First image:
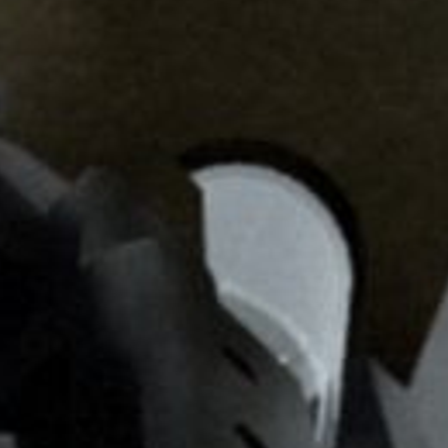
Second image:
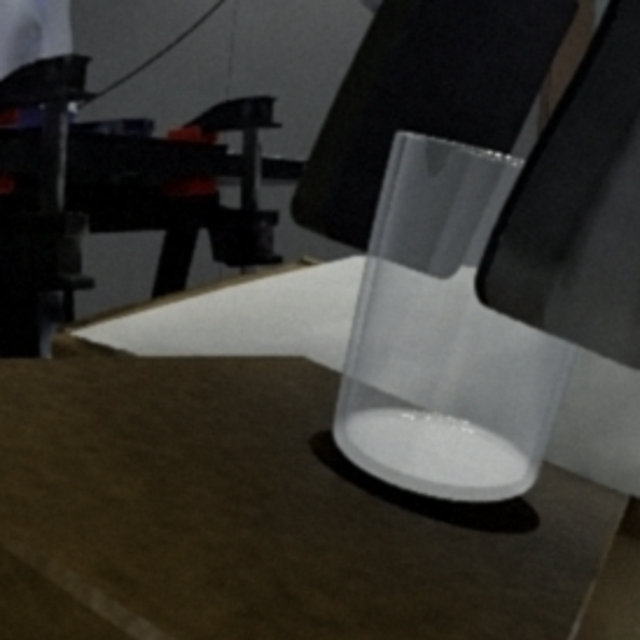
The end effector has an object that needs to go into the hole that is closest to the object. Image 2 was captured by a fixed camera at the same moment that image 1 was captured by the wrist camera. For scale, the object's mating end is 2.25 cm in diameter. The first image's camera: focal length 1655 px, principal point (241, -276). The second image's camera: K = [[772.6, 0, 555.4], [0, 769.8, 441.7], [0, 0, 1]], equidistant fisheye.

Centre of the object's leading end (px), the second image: (434, 455)
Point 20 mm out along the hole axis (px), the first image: (241, 322)
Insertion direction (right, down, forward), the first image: [0.00, 0.08, 1.00]
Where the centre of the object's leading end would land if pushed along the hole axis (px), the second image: (426, 477)
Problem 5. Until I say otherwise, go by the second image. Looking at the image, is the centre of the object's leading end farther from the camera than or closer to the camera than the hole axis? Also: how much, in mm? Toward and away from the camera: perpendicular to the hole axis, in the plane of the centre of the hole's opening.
Farther, 0.3 mm
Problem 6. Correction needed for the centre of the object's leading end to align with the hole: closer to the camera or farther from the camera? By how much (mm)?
Closer, 0.3 mm
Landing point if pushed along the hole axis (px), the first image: (241, 263)
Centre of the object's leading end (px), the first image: (241, 269)
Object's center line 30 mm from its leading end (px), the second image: (510, 171)
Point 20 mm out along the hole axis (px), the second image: (494, 298)
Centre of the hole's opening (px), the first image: (240, 266)
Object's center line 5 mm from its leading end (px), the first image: (235, 288)
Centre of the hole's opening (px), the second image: (425, 477)
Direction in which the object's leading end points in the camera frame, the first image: [0.12, -0.05, 0.99]
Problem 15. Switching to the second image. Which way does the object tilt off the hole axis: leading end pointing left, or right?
Right
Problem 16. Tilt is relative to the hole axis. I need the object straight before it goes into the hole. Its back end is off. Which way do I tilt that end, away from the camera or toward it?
Away from the camera.
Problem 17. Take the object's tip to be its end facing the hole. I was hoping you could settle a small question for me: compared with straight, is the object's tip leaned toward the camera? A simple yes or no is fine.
No
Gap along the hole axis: 2.5 mm
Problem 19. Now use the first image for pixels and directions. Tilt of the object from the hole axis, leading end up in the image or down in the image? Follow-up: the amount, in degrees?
Up, 7 degrees
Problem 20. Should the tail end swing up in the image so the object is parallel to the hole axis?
Yes
